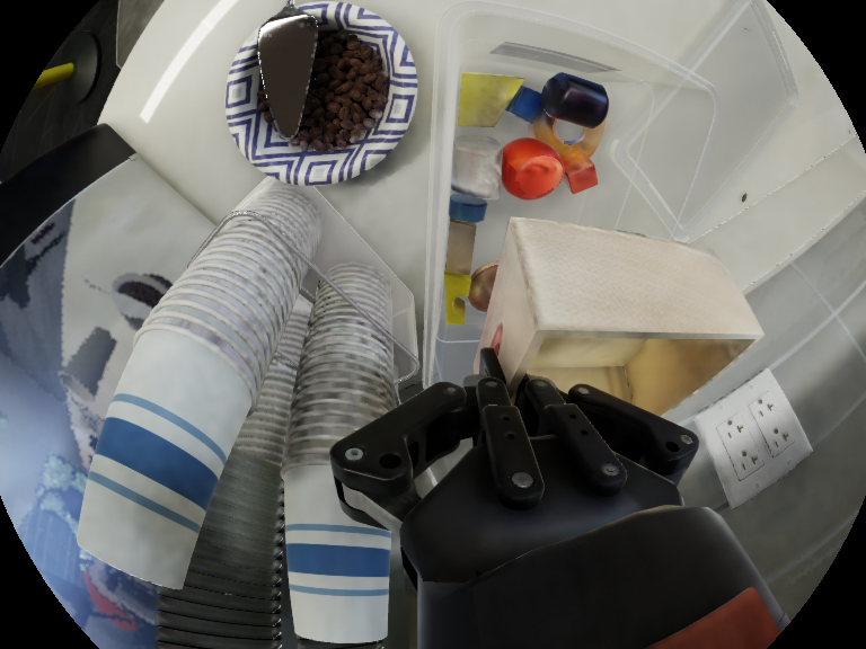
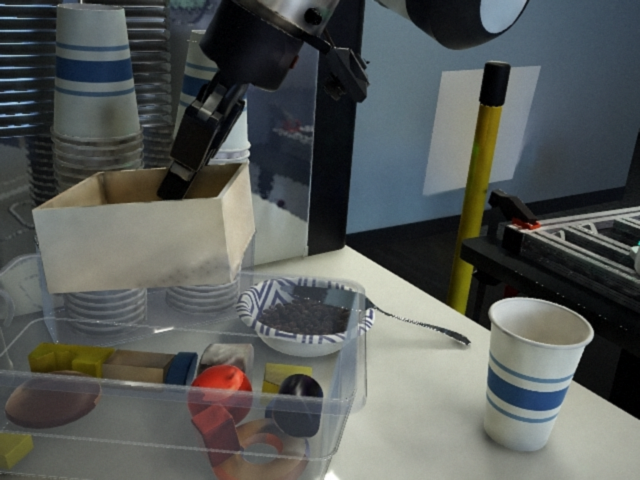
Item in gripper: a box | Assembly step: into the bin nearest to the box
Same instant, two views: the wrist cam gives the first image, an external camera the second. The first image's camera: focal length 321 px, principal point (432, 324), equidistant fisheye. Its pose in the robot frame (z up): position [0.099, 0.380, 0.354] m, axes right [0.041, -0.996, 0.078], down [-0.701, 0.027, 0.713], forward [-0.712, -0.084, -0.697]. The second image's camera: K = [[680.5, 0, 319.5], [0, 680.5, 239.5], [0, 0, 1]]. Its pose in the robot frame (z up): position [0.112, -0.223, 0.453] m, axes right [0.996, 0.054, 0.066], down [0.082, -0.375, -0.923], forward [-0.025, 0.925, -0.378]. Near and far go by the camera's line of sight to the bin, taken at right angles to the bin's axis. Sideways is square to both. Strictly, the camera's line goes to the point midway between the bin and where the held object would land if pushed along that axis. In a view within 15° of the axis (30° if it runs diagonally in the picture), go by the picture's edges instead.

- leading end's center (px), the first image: (588, 313)
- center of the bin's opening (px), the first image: (564, 266)
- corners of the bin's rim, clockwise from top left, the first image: (455, 10), (718, 98), (589, 380), (430, 392)
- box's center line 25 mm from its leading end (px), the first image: (599, 347)
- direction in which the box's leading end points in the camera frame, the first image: [0.01, -0.81, 0.59]
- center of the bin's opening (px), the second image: (163, 315)
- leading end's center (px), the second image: (163, 258)
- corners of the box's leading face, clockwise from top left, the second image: (47, 293), (109, 238), (255, 229), (232, 282)
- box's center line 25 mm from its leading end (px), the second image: (158, 228)
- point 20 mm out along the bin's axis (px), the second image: (162, 293)
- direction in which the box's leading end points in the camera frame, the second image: [0.07, 0.95, 0.29]
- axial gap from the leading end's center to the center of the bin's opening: 50 mm
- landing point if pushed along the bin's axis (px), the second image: (164, 314)
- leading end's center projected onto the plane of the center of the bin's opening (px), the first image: (560, 266)
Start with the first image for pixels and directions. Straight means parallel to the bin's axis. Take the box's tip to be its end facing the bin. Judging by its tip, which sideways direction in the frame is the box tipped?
Right
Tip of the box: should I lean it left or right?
Left.
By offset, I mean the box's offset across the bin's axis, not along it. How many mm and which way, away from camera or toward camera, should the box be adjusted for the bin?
2 mm away from the camera.
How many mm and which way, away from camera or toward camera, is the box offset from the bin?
2 mm toward the camera.
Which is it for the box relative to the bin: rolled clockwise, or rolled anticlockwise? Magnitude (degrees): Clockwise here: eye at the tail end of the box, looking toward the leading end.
1.3° anticlockwise
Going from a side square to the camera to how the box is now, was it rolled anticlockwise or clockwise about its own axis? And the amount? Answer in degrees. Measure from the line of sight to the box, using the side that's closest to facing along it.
34.7° clockwise
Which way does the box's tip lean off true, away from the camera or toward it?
Toward
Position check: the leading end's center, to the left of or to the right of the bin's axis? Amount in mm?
2 mm left
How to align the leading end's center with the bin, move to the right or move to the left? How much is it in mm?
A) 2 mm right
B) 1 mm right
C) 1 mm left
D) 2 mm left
A
